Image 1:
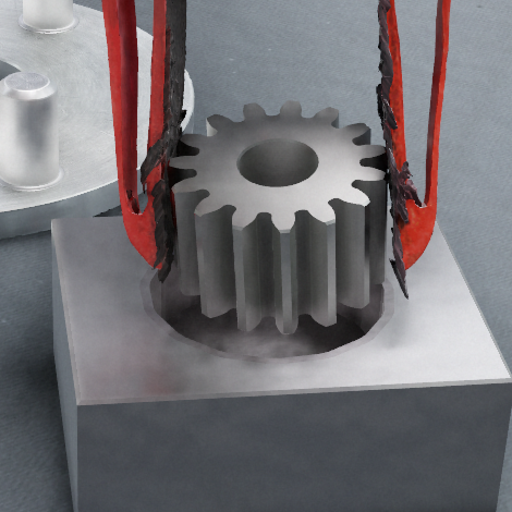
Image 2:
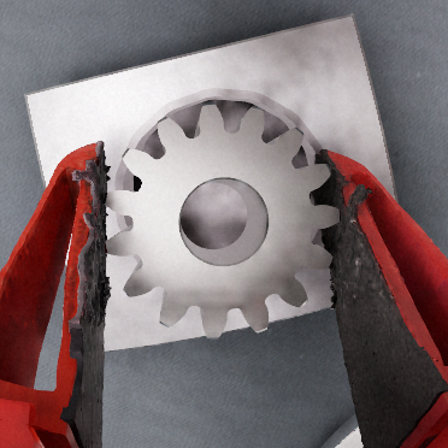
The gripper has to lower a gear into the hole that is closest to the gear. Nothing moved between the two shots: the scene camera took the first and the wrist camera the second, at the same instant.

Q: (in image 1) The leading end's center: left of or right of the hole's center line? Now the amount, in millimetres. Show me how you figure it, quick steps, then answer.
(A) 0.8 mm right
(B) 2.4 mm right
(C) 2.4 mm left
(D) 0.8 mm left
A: Leading end at (281,265), hole at (267,292)
Gap along the axis ≈ 4.4 mm
Pushed straight in, it lands at (280,284)
Its miss has a component of 12.0 px right
Scale that way ≈ 4.99 px/mm
Offset = 12.0 / 4.99 = 2.4 mm
=> B

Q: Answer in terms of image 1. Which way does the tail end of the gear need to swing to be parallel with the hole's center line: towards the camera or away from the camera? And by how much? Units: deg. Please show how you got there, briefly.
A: Leading end at (281,265)
20 mm back along its center line: (278,185)
If it were straight, that would be at (286,177)
The difference has a component of 7.2 px towards the camera
At about 2.47 px/mm, that's 7.2 / 2.47 = 2.9 mm
Its tail end leans asin(2.9 / 20) = 8° that way, so its leading end points away from the camera
=> away, 8°

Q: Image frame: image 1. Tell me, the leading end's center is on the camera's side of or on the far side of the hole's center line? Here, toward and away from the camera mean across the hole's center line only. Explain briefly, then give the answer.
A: Leading end at (281,265), hole at (267,292)
Gap along the axis ≈ 4.4 mm
Pushed straight in, it lands at (280,284)
Its miss has a component of 8.6 px away from the camera
Scale that way ≈ 2.61 px/mm
Offset = 8.6 / 2.61 = 3.3 mm
=> far side
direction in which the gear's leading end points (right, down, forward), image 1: [0.05, 0.74, 0.67]
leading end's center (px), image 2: (213,216)
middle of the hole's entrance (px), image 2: (223,198)
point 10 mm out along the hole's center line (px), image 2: (224,205)
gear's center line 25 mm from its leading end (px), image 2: (223,221)
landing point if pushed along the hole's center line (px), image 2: (213,212)

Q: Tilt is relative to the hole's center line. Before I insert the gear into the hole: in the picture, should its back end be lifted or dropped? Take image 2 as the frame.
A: Dropped

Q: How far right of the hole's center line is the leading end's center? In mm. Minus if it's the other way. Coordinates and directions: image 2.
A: -2.3
